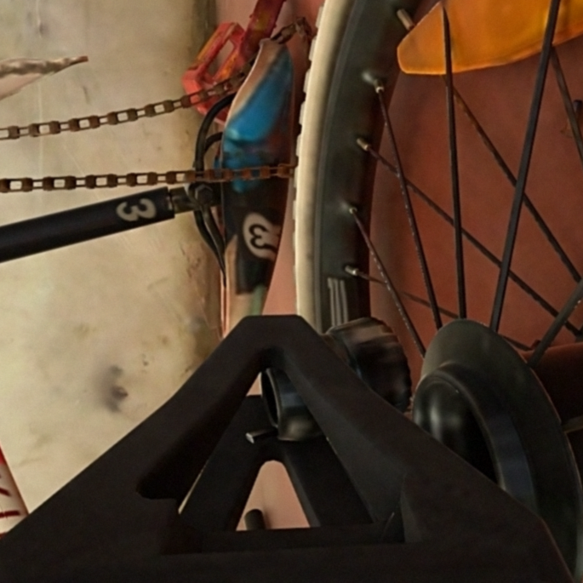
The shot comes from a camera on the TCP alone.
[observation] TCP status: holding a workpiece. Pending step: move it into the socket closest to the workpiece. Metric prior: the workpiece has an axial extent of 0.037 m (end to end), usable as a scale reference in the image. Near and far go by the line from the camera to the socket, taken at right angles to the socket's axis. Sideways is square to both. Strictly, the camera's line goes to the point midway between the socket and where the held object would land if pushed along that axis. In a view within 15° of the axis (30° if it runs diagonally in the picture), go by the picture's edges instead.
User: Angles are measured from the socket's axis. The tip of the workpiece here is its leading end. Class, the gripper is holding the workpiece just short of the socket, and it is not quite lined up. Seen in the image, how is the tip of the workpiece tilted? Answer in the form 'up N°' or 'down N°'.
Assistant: up 6°
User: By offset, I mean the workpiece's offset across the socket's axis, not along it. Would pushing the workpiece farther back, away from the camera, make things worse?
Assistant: Yes
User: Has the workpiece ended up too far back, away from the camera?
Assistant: Yes
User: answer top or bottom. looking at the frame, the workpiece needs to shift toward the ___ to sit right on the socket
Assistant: bottom
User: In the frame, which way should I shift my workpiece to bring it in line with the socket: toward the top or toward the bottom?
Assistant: bottom
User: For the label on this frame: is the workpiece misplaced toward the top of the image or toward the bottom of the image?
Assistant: Top
